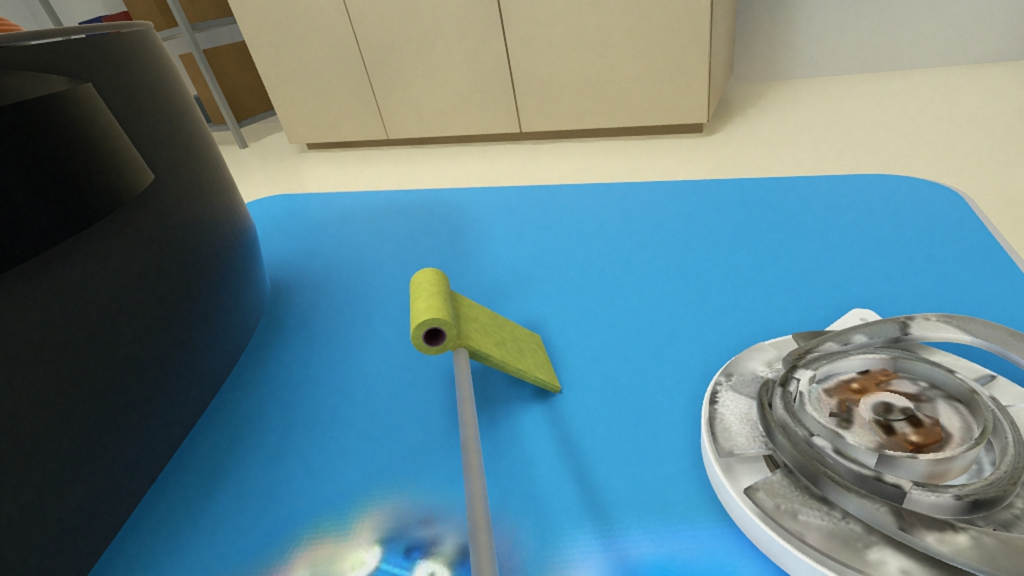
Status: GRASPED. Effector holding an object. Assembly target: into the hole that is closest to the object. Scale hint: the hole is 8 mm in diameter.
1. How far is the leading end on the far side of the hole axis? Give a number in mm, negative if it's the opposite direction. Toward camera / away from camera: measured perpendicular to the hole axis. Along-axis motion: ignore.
8.8
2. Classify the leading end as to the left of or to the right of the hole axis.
right
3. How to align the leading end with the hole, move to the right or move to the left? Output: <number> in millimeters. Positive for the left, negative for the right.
9.1
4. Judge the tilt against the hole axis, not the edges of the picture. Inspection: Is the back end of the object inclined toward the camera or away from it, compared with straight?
The back end is inclined 6° toward the camera.
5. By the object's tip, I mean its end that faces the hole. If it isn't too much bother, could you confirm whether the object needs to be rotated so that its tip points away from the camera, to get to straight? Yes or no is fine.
No
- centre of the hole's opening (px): (434, 337)
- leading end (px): (460, 354)
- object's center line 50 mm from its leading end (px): (471, 444)
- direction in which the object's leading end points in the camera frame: [-0.16, -0.42, 0.89]
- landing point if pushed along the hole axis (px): (460, 351)
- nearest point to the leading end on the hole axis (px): (434, 339)
